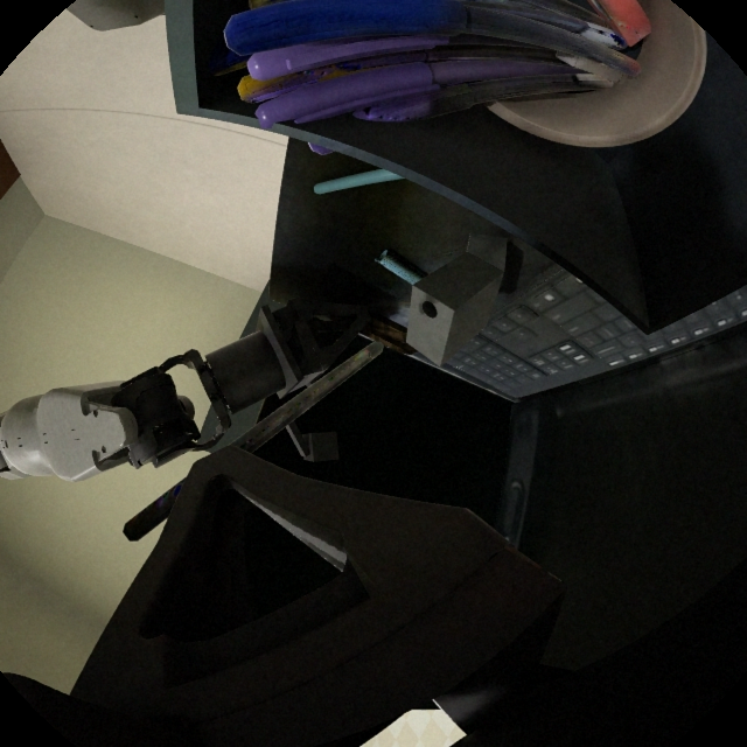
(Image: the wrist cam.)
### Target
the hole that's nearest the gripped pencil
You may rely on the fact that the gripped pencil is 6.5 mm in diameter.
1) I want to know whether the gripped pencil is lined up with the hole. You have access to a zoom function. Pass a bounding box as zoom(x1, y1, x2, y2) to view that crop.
zoom(310, 280, 470, 440)
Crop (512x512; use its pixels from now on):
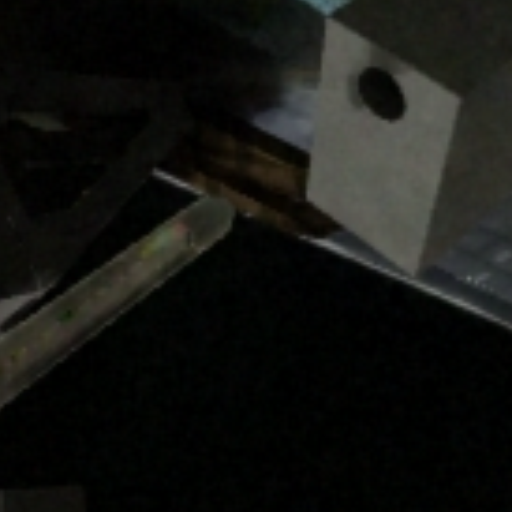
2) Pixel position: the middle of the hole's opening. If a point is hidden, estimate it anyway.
(381, 94)
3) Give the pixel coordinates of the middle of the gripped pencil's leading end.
(221, 210)
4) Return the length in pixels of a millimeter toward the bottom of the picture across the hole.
5.9
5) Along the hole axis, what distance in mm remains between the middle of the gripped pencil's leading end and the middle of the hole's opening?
35.7 mm
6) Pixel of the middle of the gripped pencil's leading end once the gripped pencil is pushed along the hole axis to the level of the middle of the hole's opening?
(367, 103)
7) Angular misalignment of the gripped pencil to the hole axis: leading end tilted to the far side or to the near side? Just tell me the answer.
Far side
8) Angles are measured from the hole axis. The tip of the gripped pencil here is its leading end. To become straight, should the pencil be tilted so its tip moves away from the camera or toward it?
It should be tilted so its tip moves toward the camera.
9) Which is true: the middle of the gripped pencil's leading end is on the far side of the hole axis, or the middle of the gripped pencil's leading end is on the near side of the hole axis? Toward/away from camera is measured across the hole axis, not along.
Far side
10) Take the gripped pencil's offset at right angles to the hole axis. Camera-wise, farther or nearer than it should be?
Farther
